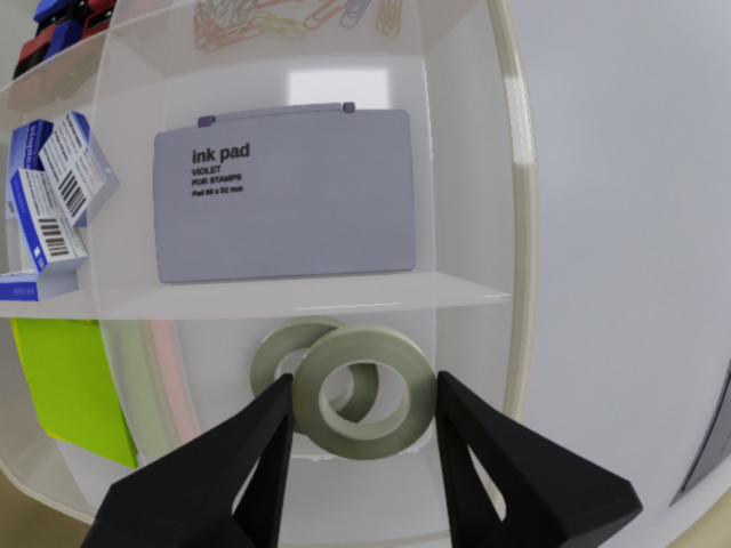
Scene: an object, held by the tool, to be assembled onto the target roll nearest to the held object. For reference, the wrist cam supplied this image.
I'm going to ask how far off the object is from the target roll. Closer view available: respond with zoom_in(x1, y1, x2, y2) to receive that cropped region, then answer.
zoom_in(190, 168, 570, 548)
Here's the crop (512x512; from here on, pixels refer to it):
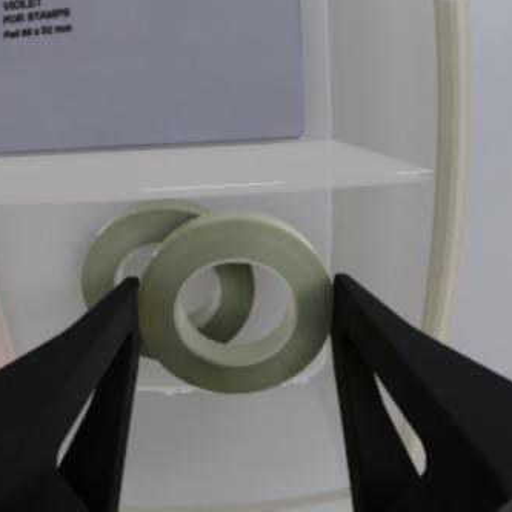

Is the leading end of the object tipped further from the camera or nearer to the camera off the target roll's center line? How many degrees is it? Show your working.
If it were straight, the object would be seen about 29° from end-on
It's seen about 24° from end-on
Its rear end leans 29 - 24 = 5° nearer to the camera, so its leading end points further from the camera
Final answer: Further, 5 deg

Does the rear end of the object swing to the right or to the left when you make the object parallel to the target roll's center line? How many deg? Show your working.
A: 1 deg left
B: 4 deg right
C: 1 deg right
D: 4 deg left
Leading end at (235, 299)
10 mm back along its center line: (235, 315)
If it were straight, that would be at (238, 317)
The difference has a component of 2.6 px to the left
At about 3.88 px/mm, that's 2.6 / 3.88 = 0.7 mm
Its rear end leans asin(0.7 / 10) = 4° that way, so its leading end points to the right
Final answer: B
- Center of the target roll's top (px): (166, 292)
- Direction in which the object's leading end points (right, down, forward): [-0.01, -0.07, 1.00]

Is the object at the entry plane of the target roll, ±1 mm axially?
No
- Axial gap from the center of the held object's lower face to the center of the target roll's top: 6.8 mm
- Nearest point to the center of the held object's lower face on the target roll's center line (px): (165, 303)
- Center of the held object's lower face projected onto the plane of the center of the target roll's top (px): (233, 288)
